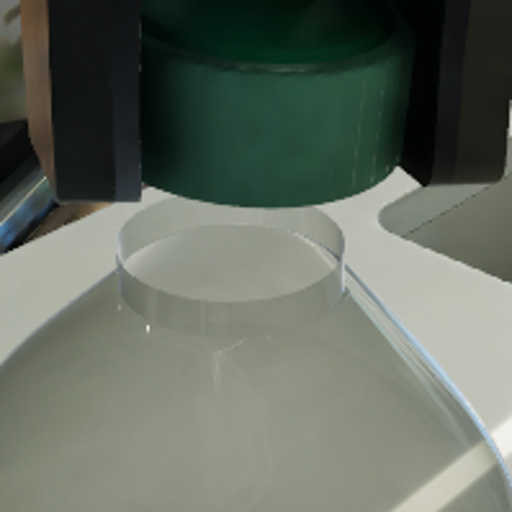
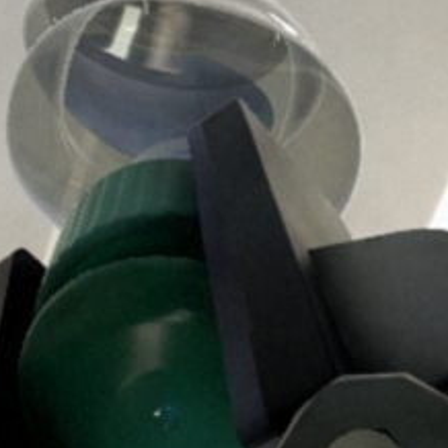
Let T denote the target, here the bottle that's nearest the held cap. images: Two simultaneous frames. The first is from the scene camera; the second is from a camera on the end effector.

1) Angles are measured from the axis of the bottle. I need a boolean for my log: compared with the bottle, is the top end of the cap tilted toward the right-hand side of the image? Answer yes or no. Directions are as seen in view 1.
yes

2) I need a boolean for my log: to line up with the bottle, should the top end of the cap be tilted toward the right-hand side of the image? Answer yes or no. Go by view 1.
no

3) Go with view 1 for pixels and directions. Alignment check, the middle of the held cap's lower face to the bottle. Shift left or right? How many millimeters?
1.7 mm left

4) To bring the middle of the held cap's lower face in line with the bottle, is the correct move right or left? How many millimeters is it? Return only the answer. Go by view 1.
1.7 mm left

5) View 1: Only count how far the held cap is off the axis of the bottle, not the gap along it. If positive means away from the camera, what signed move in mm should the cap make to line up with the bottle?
+2.5 mm

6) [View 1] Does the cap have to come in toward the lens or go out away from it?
out
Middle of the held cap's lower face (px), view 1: (246, 133)
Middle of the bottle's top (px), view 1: (231, 277)
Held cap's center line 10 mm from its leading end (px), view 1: (254, 33)
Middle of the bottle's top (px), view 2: (189, 210)
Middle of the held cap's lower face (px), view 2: (176, 269)
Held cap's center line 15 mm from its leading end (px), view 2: (170, 360)
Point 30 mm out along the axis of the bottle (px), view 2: (206, 355)
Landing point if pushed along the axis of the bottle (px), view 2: (172, 200)
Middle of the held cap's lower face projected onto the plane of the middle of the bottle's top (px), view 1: (248, 290)
